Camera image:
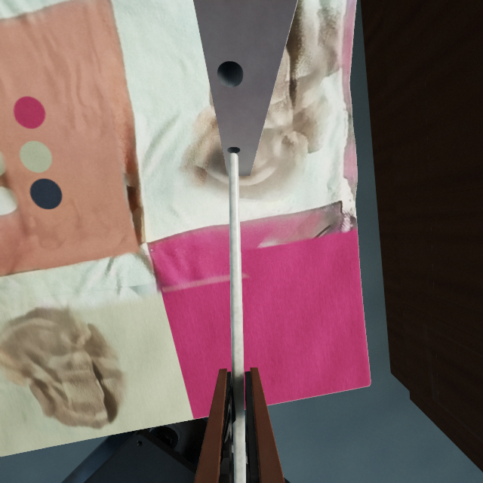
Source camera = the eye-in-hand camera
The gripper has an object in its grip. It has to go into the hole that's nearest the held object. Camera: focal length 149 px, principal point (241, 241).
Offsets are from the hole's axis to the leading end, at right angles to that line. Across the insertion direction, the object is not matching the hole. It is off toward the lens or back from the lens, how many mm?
Back from the lens, 9 mm.
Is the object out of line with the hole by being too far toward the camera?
No
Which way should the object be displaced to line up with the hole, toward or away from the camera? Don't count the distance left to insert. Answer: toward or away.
toward
